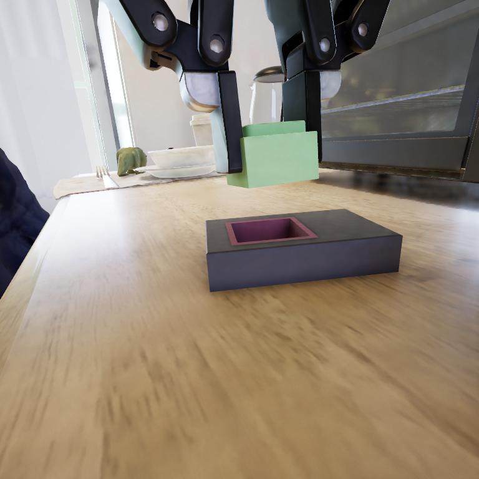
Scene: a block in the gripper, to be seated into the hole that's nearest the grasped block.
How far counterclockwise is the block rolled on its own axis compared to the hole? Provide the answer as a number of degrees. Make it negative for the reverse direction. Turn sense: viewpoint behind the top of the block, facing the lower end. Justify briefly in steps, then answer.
Across its lower end, its midline runs from (236, 186) to (300, 178)
Matched to the hole, that would run from (235, 186) to (303, 178)
So it's rolled about 11° counterclockwise
So: 11

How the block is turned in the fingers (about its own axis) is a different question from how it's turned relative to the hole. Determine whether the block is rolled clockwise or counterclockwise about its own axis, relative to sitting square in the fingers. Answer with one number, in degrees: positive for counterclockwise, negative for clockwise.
-1

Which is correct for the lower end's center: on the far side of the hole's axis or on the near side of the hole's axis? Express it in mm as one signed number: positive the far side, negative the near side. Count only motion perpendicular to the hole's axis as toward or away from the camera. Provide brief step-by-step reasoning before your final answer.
Lower end at (269, 182), hole at (266, 229)
Gap along the axis ≈ 23.0 mm
Pushed straight in, it lands at (270, 230)
Its miss has a component of 1.6 px to the near side
Scale that way ≈ 0.6 px/mm
Offset = 1.6 / 0.6 = 2.7 mm
So: -2.7

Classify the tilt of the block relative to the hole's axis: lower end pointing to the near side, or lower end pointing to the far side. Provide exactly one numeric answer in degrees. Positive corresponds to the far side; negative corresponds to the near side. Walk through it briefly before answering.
If it were straight, the block would be seen about 82° from end-on
It's seen about 85° from end-on
Its top leans 85 - 82 = 3° to the far side, so its lower end points to the near side
So: -3

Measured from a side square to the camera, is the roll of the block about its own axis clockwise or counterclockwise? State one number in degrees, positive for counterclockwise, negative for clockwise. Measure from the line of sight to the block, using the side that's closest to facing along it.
23

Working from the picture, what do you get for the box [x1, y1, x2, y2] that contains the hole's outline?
[230, 218, 310, 242]

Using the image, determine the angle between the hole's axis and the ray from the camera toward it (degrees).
73°

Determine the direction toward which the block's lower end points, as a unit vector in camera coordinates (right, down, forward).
[0.10, 0.96, 0.26]

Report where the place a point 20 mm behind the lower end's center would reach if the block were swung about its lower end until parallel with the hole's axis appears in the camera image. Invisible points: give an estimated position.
(268, 135)

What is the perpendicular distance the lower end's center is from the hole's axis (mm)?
3.3 mm
